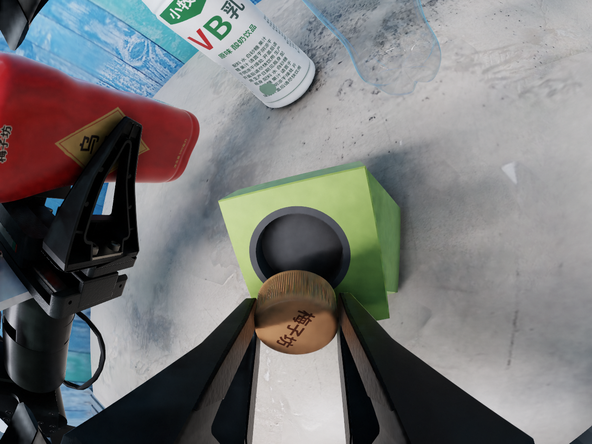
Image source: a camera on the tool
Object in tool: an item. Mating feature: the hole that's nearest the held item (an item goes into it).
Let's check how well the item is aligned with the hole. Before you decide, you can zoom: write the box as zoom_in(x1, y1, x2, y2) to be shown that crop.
zoom_in(180, 110, 450, 380)
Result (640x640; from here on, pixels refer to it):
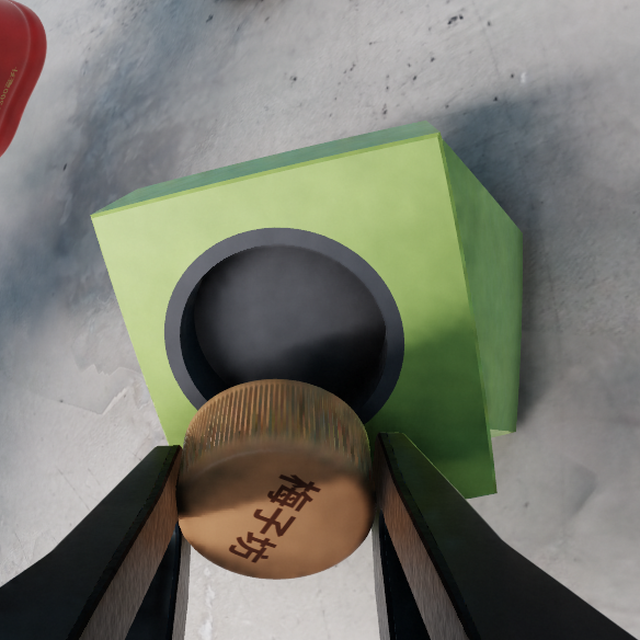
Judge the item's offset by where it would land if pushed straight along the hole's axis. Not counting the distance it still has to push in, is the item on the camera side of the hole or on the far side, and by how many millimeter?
On the far side, 17.1 mm.
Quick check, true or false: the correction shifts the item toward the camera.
True
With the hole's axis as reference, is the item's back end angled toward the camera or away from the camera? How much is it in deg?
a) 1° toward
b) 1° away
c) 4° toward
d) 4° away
d
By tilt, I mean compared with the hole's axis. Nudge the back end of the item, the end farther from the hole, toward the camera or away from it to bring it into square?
Toward the camera
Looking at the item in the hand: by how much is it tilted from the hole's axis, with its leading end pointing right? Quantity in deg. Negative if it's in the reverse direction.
-8
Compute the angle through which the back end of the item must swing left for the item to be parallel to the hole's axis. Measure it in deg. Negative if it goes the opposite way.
+8
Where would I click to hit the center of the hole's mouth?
(281, 346)
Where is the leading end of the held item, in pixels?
(276, 454)
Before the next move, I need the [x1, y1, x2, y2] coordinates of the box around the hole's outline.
[180, 244, 387, 435]
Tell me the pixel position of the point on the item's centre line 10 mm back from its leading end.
(275, 497)
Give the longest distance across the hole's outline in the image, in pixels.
209 px
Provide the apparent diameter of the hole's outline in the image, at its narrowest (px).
188 px
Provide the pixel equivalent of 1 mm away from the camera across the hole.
5.8
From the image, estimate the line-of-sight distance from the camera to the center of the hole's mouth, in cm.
10.2 cm
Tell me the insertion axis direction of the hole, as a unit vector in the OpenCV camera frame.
[0.14, -0.29, 0.95]
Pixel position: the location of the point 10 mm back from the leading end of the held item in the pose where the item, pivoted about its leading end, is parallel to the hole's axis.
(267, 491)
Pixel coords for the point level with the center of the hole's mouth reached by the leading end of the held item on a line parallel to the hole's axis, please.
(279, 440)
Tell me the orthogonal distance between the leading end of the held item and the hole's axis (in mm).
17.5 mm
